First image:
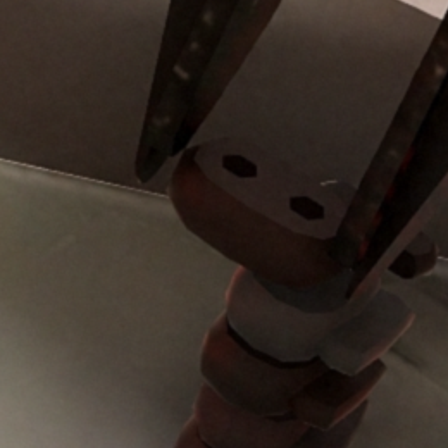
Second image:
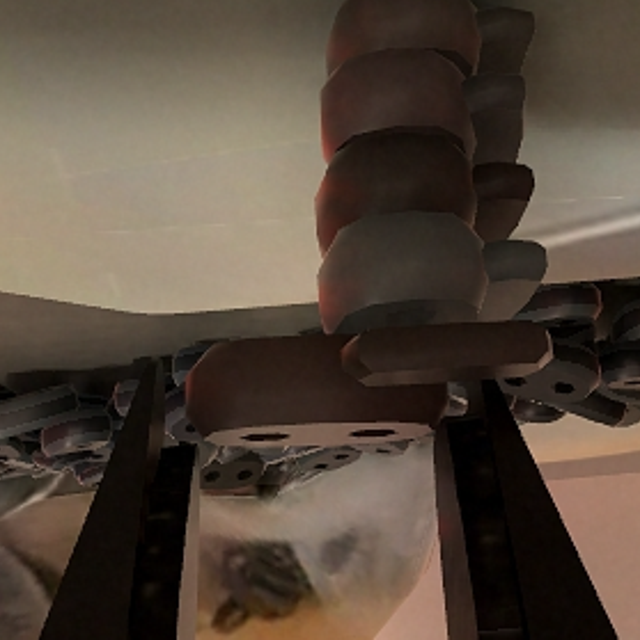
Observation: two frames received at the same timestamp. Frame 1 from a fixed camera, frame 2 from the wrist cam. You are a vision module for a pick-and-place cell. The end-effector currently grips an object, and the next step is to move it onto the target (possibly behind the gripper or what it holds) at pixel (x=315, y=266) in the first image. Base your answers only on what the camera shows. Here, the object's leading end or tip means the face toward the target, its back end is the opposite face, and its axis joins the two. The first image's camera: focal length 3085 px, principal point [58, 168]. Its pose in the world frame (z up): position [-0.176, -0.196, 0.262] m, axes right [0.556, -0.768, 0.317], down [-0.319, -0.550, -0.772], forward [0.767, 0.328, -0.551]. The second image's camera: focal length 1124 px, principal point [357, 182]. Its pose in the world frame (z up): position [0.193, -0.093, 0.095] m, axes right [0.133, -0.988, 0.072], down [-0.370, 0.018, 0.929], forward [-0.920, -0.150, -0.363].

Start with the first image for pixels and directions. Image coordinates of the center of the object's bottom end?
[251, 237]
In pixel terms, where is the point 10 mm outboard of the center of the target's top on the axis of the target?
[348, 198]
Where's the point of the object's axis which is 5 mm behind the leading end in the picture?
[266, 202]
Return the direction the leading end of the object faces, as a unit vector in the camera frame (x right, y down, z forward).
[-0.30, 0.78, 0.55]
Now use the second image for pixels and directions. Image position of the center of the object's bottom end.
[316, 351]
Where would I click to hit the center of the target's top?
[403, 330]
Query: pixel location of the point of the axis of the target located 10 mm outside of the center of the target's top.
[414, 450]
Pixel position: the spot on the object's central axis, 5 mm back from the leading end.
[318, 409]
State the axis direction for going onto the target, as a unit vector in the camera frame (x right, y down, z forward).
[-0.07, -0.93, 0.36]
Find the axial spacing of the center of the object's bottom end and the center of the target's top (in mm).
1 mm
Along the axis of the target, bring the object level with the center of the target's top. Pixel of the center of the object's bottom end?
[316, 343]
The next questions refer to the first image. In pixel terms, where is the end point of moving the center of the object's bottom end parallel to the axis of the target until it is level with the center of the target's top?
[249, 241]
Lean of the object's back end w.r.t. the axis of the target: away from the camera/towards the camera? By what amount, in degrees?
away, 0.2°
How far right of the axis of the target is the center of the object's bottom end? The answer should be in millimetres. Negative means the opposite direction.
-8
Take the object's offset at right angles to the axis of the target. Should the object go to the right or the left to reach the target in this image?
The right
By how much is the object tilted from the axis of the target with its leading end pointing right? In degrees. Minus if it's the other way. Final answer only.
1.4
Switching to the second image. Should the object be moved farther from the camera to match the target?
No
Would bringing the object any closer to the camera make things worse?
No
